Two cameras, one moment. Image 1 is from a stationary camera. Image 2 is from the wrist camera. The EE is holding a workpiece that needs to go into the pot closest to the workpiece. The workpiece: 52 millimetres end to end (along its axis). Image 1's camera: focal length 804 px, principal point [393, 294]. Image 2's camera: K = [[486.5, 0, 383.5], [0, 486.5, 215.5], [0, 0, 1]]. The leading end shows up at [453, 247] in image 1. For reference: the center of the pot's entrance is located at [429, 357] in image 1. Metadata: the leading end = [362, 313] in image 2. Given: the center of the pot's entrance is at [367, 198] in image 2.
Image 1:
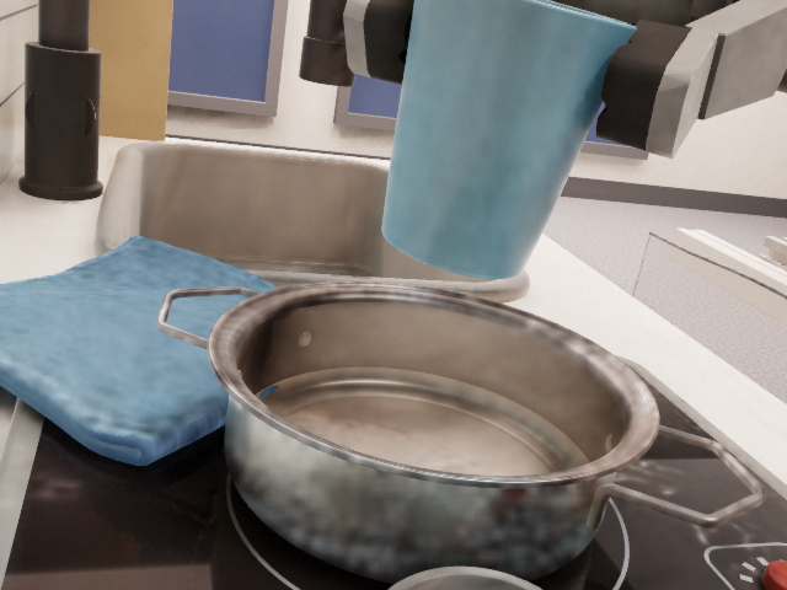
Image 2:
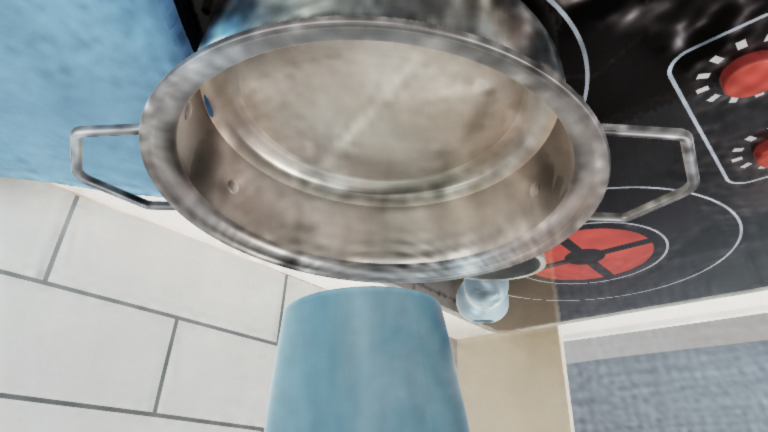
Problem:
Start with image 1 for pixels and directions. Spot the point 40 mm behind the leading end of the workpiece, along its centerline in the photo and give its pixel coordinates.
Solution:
[508, 60]
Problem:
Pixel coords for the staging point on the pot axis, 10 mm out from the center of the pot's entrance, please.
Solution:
[437, 316]
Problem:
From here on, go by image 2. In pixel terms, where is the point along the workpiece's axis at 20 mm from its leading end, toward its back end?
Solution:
[366, 419]
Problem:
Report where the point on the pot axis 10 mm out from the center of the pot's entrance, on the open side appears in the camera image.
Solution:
[364, 237]
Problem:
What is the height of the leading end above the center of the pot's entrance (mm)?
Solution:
26.7 mm
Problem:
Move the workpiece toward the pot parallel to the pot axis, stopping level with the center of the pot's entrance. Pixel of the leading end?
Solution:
[371, 200]
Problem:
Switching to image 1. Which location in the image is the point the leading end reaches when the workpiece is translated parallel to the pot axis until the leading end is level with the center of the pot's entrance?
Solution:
[431, 359]
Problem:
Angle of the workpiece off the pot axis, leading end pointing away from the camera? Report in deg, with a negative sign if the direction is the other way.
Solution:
3
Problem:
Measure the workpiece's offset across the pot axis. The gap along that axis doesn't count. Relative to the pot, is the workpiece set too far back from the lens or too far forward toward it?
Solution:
Too far forward toward the lens, 0.9 mm.
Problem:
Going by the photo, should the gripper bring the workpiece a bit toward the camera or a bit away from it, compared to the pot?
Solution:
A bit away from the camera, 0.9 mm.
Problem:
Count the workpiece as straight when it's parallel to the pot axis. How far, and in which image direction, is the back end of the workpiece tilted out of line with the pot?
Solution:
6° to the right
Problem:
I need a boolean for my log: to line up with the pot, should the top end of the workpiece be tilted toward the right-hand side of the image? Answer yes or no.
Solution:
no
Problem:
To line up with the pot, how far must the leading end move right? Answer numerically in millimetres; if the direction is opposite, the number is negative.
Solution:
-0.6
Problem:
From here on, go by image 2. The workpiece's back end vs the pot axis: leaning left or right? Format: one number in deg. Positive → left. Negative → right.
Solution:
-6
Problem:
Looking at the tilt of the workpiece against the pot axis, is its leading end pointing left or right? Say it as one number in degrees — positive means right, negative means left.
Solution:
-6
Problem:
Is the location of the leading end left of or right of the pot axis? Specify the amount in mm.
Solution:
right, 0.9 mm
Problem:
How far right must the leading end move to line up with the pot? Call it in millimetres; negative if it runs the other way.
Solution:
-0.9
